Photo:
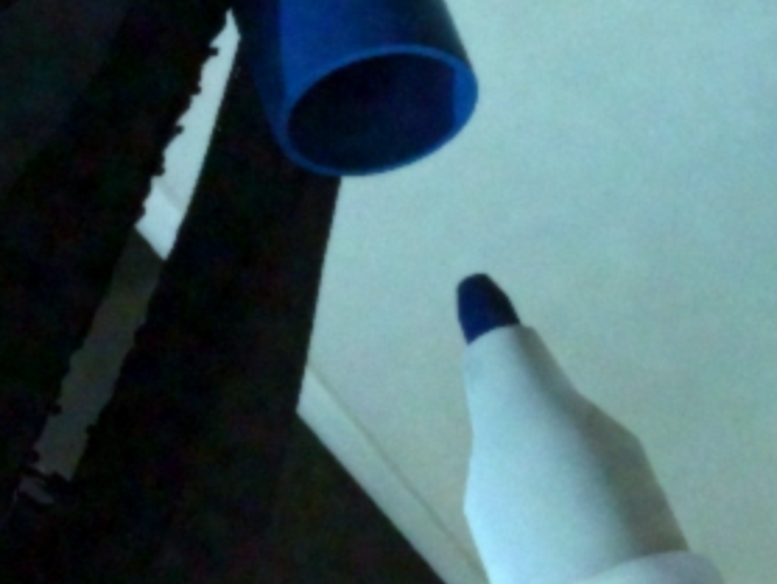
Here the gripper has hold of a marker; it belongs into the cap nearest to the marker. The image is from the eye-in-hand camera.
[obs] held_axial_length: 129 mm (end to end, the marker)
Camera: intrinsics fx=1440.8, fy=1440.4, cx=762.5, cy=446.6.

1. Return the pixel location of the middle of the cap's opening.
(379, 114)
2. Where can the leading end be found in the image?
(470, 277)
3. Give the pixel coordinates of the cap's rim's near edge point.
(357, 59)
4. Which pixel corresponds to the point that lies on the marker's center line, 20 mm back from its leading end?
(567, 512)
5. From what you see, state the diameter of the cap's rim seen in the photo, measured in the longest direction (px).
184 px
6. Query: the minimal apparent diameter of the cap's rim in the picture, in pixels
108 px
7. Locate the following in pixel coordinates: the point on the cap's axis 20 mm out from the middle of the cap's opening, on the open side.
(466, 343)
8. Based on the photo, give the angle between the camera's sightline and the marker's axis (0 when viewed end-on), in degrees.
57 degrees
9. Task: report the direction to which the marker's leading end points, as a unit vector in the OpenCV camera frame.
[-0.40, -0.84, 0.38]
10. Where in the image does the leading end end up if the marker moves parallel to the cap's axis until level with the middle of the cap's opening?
(409, 118)
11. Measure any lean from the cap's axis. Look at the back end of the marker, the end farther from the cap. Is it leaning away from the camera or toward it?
Toward it
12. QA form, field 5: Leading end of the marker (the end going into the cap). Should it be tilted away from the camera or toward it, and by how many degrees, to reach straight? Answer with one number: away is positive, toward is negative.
-4°
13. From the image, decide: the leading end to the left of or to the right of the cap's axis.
right
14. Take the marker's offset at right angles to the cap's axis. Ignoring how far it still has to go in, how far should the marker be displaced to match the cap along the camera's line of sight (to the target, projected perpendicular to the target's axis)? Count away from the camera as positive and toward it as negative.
-1.7 mm
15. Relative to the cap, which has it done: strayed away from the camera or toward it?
away
